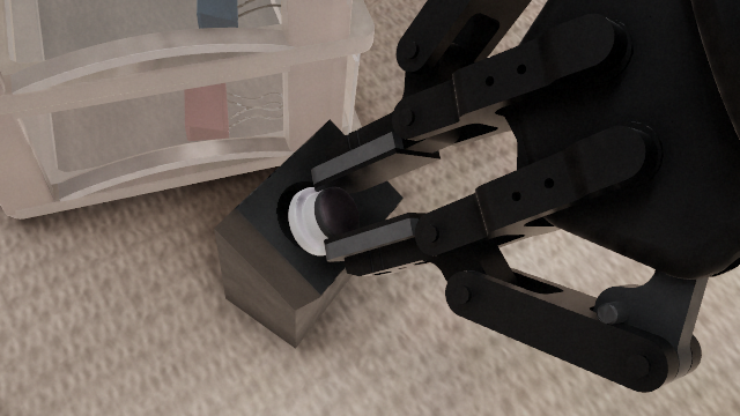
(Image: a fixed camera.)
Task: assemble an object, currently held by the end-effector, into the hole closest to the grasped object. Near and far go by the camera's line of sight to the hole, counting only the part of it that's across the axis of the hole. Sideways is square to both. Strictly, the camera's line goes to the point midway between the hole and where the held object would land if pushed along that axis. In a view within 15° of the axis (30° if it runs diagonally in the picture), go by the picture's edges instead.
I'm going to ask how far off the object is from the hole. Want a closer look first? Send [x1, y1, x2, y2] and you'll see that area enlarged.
[210, 150, 390, 330]
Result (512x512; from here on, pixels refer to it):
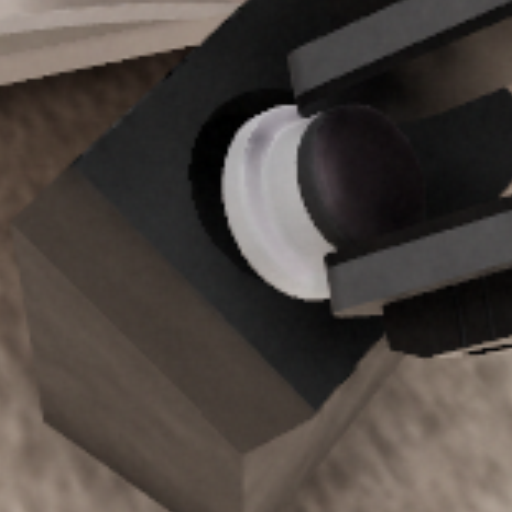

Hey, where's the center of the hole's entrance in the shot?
(289, 188)

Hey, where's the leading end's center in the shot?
(293, 206)

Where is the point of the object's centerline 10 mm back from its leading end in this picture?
(353, 184)

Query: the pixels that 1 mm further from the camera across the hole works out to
7.0

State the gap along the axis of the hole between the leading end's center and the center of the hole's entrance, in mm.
4.3 mm

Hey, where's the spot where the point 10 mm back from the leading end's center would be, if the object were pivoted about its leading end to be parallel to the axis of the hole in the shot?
(332, 178)

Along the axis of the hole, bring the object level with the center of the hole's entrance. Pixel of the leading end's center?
(277, 218)

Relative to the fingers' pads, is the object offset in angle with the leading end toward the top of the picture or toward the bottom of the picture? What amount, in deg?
0°

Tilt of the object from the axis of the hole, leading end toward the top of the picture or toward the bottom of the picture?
up

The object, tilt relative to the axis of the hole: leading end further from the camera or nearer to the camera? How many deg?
nearer, 12°

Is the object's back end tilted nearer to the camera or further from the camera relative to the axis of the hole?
further

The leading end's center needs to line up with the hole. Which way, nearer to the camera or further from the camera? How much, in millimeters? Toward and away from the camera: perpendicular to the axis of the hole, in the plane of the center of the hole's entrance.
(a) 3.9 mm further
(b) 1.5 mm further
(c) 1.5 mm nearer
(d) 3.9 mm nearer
a

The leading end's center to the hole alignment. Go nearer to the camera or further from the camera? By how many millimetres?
further, 3.9 mm

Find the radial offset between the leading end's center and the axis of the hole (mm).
4.4 mm
